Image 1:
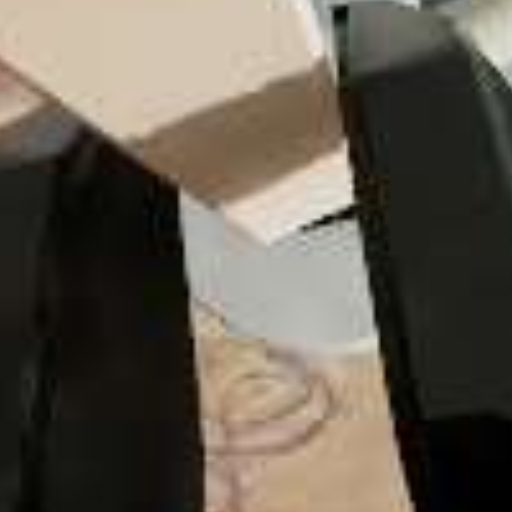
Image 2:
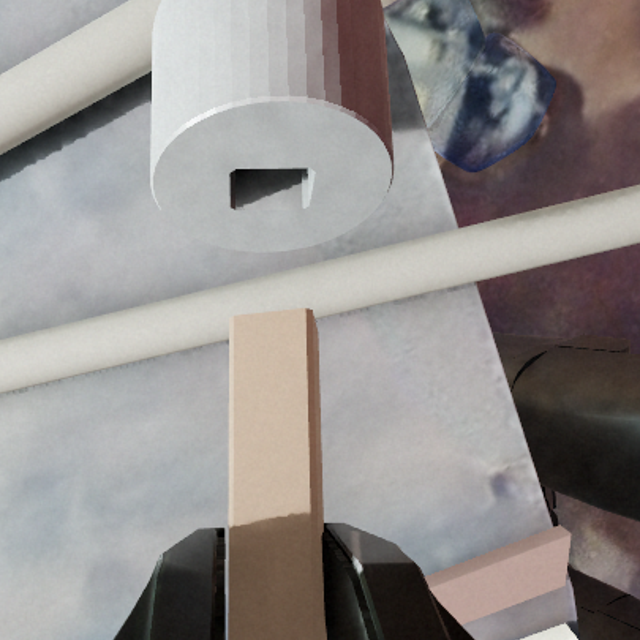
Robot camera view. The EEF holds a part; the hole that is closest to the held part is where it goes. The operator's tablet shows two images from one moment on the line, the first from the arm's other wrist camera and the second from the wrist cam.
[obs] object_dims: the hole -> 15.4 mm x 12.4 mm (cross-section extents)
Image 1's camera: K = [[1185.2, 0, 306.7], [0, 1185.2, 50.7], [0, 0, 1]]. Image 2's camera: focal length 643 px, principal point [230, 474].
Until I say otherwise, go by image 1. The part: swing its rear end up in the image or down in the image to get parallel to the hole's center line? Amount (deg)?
1 degree up
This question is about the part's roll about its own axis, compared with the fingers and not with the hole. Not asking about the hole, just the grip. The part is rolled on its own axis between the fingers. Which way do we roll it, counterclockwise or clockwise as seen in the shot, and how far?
Clockwise, 14°
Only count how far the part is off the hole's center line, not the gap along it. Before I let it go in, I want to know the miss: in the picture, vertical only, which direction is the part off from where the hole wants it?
Down
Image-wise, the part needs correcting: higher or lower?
Higher
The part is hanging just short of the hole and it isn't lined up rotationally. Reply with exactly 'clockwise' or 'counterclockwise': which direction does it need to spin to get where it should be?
clockwise
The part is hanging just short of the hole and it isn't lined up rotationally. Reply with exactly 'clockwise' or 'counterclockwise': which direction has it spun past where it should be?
counterclockwise
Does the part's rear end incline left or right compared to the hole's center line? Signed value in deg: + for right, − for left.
1
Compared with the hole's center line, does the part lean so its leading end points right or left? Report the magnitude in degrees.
1 degree left
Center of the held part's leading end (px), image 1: [294, 176]
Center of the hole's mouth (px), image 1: [312, 182]
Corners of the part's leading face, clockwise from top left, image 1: [219, 159], [329, 107], [371, 194], [258, 247]
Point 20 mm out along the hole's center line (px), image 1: [294, 156]
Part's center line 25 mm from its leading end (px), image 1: [267, 138]
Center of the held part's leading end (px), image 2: [274, 326]
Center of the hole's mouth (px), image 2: [271, 190]
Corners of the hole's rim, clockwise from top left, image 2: [229, 169], [316, 167], [308, 209], [230, 210]
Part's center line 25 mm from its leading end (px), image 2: [276, 467]
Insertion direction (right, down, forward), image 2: [-0.01, -0.98, 0.19]
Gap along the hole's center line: 28.8 mm
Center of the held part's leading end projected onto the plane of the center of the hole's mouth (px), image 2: [271, 176]
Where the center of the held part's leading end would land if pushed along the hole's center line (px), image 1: [319, 210]
